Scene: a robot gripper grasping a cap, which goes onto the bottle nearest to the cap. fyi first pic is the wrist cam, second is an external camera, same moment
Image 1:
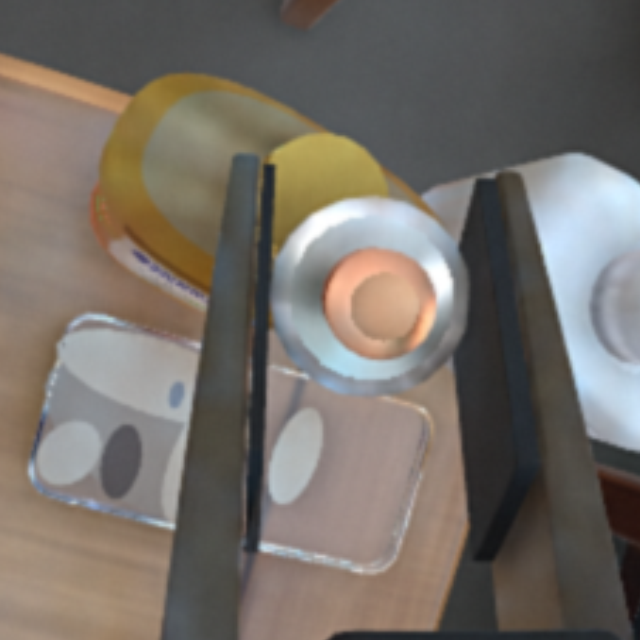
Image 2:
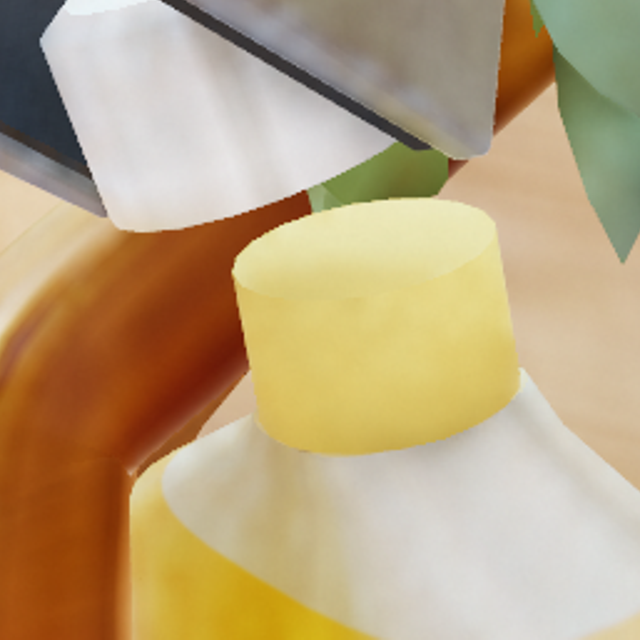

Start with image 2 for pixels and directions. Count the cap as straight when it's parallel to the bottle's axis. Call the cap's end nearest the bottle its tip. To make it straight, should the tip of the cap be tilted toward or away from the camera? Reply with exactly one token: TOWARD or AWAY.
AWAY
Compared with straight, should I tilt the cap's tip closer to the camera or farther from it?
Farther from the camera.
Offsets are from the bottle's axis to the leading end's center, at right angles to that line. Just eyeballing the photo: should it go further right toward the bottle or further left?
It should go further right.
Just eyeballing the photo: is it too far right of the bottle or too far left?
It's too far left.
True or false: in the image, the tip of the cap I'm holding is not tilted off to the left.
True
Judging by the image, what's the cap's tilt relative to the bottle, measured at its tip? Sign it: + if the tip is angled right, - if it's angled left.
10.7°
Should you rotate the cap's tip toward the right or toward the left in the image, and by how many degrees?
Toward the left, 10.7°
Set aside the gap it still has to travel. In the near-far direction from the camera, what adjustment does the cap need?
Move it farther from the camera.
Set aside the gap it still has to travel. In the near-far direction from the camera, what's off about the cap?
It's too near the camera.
